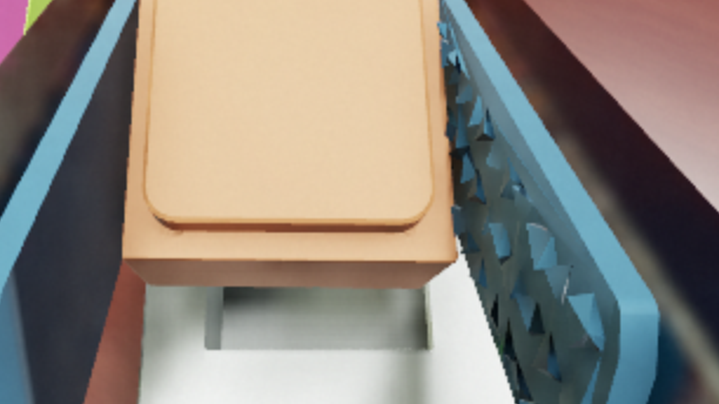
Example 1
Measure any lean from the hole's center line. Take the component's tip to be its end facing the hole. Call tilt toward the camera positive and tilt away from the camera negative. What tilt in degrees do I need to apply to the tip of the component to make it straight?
+7°
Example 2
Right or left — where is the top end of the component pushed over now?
It is pushed over to the right.
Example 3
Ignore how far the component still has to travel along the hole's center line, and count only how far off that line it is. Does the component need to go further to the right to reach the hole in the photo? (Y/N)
Y
